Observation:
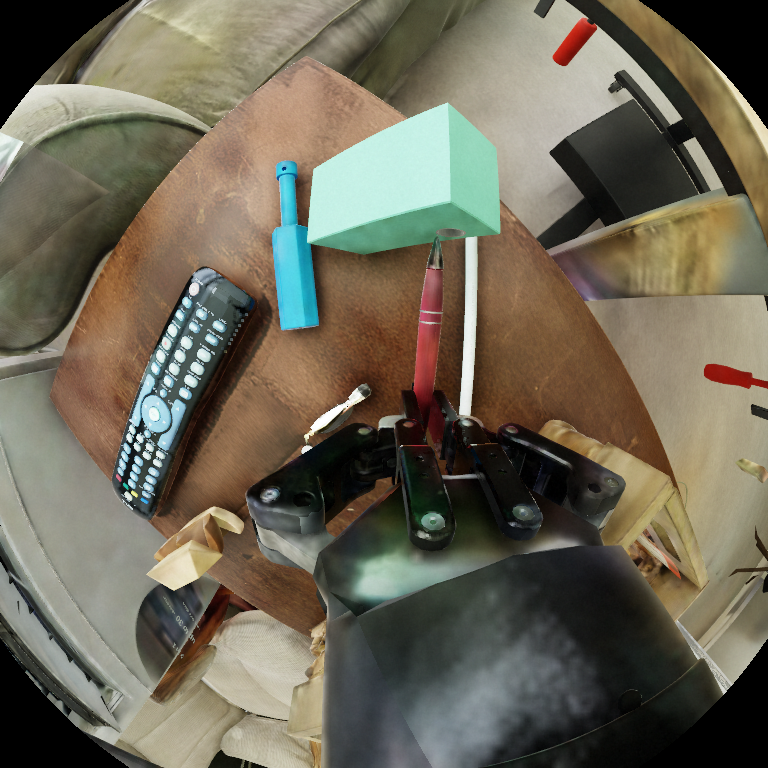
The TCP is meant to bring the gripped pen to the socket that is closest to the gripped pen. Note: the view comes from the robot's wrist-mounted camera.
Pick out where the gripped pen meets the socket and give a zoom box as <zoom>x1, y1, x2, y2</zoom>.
<zoom>400, 210, 500, 310</zoom>
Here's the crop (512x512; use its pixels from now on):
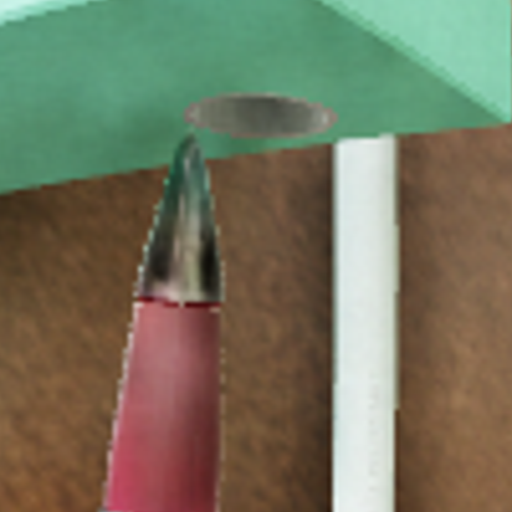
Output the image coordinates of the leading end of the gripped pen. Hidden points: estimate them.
(191, 127)
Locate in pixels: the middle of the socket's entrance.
(259, 116)
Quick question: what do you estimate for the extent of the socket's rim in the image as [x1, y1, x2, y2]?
[192, 96, 327, 136]
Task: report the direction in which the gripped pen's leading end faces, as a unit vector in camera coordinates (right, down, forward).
[0.05, -0.92, -0.38]
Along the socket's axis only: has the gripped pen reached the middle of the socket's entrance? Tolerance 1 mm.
Yes
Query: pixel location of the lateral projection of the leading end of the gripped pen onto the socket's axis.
(259, 118)
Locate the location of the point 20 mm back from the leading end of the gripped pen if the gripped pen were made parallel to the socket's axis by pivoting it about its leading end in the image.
(186, 335)
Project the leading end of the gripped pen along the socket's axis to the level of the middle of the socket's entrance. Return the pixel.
(191, 125)
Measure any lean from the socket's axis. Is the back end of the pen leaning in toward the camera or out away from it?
away
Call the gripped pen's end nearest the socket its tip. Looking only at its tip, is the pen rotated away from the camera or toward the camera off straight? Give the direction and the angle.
Toward the camera, 12°
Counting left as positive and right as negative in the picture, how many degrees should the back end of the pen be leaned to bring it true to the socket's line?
-3°
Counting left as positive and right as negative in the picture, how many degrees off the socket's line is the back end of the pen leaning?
3°
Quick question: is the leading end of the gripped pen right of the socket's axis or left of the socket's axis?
Left
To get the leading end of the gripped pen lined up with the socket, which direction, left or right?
Right
